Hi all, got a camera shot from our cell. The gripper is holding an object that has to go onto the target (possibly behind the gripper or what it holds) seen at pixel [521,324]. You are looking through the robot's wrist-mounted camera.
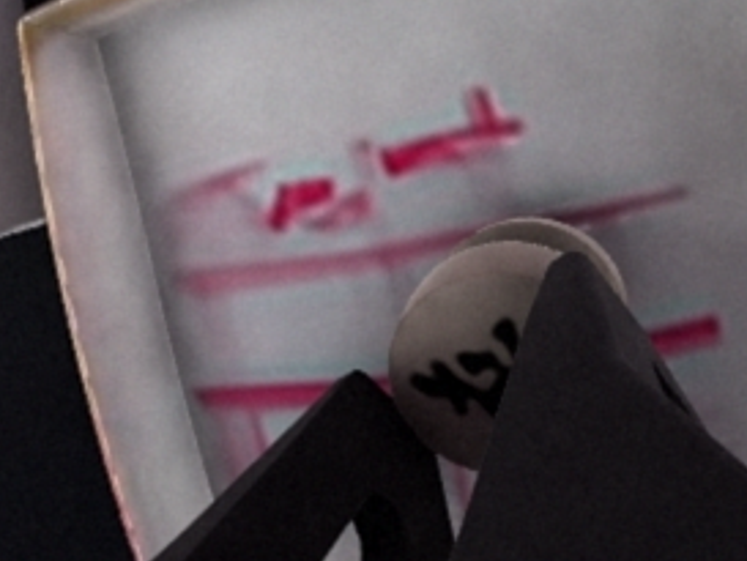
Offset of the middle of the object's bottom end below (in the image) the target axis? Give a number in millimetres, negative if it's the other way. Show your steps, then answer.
Leading end at (512, 340), target at (521, 324)
Gap along the axis ≈ 5.6 mm
Pushed straight on, it lands at (520, 333)
Its miss has a component of 8.6 px down in the image
Scale that way ≈ 7.71 px/mm
Offset = 8.6 / 7.71 = 1.1 mm
Final answer: 1.1
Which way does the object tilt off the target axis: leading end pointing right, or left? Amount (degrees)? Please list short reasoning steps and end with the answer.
Leading end at (512, 340)
10 mm back along its center line: (503, 381)
If it were straight, that would be at (497, 357)
The difference has a component of 5.1 px right
At about 8.98 px/mm, that's 5.1 / 8.98 = 0.6 mm
Its back end leans asin(0.6 / 10) = 3° that way, so its leading end points left
Final answer: 3° left
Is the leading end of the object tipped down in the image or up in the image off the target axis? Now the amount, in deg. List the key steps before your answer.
Leading end at (512, 340)
10 mm back along its center line: (503, 381)
If it were straight, that would be at (497, 357)
The difference has a component of 25.4 px down in the image
At about 8.84 px/mm, that's 25.4 / 8.84 = 2.9 mm
Its back end leans asin(2.9 / 10) = 17° that way, so its leading end points up in the image
Final answer: 17° up
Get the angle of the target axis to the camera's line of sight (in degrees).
13
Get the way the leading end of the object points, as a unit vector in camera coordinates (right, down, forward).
[0.18, -0.27, 0.95]
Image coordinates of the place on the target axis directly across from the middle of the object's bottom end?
(514, 331)
